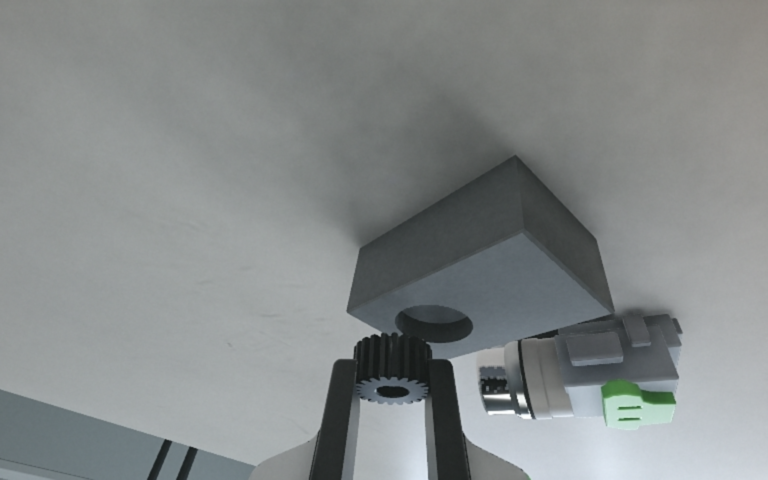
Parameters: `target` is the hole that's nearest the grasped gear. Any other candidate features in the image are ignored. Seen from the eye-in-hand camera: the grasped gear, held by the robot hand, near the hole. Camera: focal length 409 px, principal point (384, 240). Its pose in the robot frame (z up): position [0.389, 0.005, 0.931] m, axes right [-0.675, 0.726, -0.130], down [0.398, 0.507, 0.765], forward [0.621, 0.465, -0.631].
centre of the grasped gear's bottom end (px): (392, 349)
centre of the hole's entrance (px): (433, 325)
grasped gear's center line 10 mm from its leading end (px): (392, 385)
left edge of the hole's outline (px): (394, 321)
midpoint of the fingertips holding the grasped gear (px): (392, 382)
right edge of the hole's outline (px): (472, 329)
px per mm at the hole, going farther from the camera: 1.6
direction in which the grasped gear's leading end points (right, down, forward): [0.03, -0.77, 0.64]
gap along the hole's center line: 10.4 mm
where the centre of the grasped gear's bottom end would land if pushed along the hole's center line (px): (396, 316)
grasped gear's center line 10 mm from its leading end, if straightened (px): (388, 384)

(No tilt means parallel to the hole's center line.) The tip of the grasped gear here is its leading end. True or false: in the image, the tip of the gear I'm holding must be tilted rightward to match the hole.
True

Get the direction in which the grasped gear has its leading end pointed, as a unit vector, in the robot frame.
[0.07, -0.07, -1.00]

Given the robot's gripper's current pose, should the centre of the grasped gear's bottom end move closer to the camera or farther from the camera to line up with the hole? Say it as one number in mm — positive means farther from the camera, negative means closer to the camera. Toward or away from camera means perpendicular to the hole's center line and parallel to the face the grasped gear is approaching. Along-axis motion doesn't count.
2.8

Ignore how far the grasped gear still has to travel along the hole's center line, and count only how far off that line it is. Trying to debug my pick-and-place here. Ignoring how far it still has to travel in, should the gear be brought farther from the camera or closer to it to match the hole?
Farther

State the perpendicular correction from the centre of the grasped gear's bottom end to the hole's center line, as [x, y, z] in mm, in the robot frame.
[-5.6, 9.9, 0.0]

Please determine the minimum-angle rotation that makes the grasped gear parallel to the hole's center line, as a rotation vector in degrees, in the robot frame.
[4, 4, 0]
